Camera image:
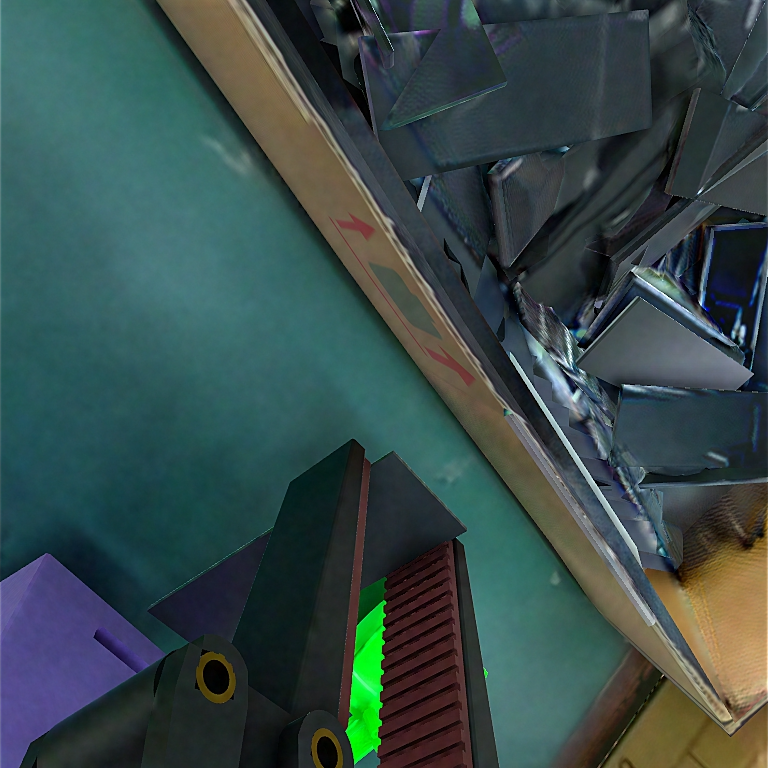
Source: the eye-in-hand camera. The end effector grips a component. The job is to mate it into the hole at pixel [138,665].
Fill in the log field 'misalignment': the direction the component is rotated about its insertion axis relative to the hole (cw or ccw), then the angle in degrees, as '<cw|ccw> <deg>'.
cw 2
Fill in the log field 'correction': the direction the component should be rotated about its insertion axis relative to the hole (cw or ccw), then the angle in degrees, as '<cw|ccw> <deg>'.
ccw 2
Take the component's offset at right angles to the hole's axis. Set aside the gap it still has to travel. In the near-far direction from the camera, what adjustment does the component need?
Move it nearer the camera.
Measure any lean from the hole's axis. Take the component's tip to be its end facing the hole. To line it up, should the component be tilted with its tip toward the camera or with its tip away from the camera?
Tilt it 14° with its tip toward the camera.
